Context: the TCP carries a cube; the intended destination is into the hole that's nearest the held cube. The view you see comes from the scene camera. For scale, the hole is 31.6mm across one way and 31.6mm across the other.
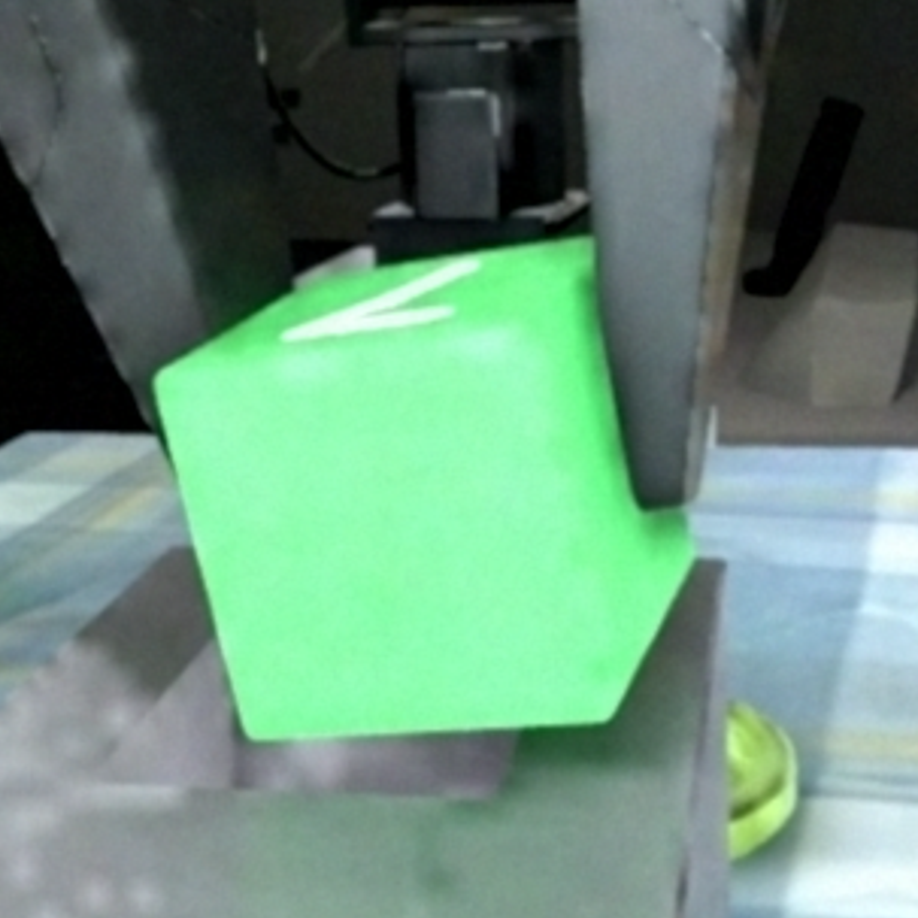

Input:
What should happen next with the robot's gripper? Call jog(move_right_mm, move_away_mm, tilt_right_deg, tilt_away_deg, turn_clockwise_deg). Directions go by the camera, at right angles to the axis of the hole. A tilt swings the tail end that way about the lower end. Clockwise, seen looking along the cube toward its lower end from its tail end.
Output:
jog(-12.1, 3.4, 10, 0, -9)

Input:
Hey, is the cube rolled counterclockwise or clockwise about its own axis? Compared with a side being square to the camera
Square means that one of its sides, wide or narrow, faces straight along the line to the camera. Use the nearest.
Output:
clockwise

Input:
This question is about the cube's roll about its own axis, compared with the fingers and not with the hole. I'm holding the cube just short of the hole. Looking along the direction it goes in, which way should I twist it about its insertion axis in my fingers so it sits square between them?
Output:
Counterclockwise

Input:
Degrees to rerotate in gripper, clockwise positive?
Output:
-8°
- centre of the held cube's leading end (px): (485, 646)
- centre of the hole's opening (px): (341, 703)
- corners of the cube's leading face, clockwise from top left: (388, 585), (699, 559), (612, 726), (243, 746)
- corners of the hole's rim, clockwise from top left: (222, 628), (554, 637), (494, 800), (86, 782)
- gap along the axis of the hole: 0.57 cm
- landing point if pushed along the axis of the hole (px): (487, 711)
